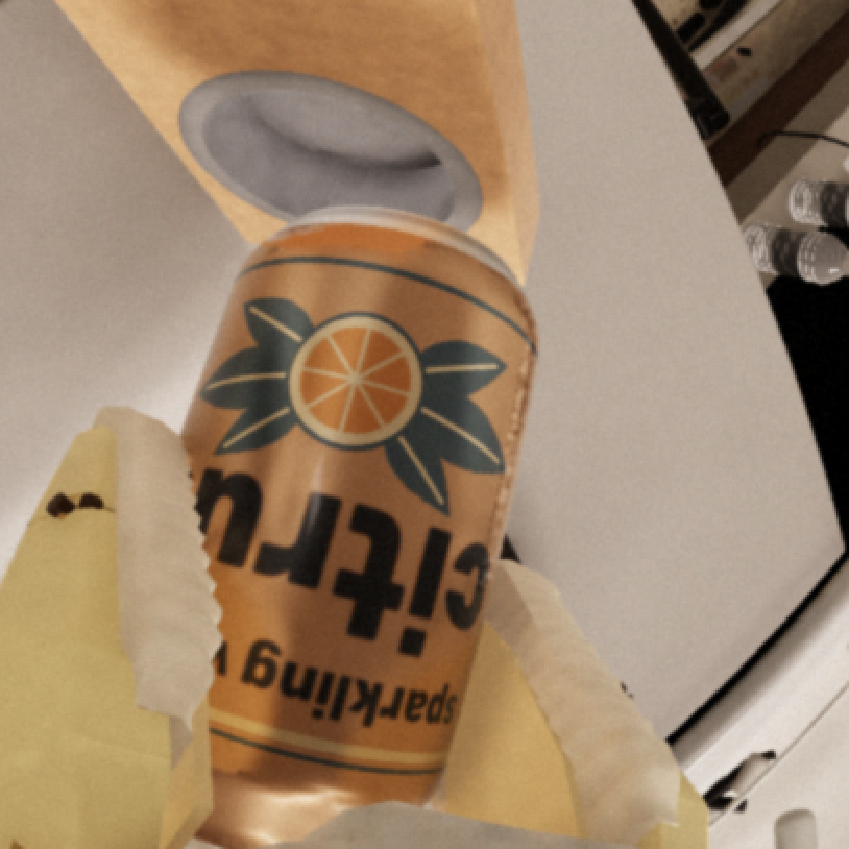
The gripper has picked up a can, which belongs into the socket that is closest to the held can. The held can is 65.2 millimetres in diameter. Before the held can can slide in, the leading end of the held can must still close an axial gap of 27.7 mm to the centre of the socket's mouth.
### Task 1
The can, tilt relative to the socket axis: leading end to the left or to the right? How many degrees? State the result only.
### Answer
left, 1°
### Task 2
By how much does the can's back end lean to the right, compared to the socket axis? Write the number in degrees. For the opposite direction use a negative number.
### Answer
1
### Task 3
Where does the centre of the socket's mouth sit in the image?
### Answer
(326, 171)
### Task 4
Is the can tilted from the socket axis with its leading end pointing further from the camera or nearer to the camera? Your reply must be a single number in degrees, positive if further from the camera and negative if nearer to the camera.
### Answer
4
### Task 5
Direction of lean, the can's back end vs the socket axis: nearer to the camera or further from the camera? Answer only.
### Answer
nearer
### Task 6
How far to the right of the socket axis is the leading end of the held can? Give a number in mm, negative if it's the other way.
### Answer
23.3
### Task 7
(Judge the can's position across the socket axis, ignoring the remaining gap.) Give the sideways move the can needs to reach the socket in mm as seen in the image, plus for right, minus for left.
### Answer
-23.3 mm
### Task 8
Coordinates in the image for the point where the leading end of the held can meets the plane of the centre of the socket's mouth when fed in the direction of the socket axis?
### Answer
(430, 165)
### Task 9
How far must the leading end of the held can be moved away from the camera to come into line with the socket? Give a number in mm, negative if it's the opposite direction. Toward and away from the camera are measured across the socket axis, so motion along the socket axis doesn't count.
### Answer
18.9
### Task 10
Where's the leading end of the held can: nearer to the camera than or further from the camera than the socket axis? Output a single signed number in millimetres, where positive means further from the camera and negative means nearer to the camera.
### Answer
-18.9
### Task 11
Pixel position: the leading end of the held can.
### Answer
(399, 272)
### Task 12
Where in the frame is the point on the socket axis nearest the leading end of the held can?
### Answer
(292, 269)
